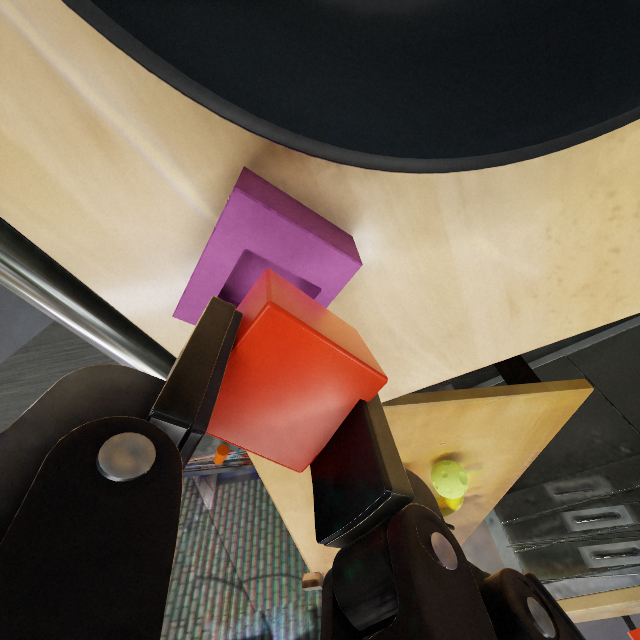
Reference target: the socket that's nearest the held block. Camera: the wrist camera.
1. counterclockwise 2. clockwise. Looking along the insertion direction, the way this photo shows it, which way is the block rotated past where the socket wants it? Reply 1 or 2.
2
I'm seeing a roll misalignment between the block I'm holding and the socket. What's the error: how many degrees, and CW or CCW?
7° CW
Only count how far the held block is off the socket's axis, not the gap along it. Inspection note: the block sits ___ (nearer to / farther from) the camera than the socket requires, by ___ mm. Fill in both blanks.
Nearer to, 12 mm
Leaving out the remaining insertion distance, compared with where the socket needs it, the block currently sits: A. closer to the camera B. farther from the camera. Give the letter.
A
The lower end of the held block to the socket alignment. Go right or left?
Left
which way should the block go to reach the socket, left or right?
left
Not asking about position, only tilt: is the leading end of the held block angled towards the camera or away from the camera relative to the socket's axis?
Away
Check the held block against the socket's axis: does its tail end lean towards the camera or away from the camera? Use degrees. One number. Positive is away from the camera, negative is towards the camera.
-17
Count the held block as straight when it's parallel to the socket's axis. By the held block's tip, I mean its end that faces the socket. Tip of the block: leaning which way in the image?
Left
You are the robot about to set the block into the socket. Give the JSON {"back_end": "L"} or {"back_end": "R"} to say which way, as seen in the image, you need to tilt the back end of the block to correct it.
{"back_end": "L"}
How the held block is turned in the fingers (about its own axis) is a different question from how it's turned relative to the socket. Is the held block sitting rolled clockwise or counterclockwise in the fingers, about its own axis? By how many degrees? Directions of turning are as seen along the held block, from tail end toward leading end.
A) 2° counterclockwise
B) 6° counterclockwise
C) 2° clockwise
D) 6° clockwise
D
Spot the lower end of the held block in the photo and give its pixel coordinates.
(281, 343)
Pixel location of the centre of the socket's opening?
(265, 300)
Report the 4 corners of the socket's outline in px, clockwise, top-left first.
(244, 247), (322, 289), (280, 341), (208, 311)
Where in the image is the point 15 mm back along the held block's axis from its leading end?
(284, 371)
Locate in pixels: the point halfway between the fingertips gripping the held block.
(282, 356)
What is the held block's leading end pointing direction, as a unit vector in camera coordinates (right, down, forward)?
[-0.17, -0.40, 0.90]
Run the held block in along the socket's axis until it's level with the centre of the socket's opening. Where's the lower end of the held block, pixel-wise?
(283, 277)
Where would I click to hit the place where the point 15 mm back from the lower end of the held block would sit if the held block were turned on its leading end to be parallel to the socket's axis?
(279, 383)
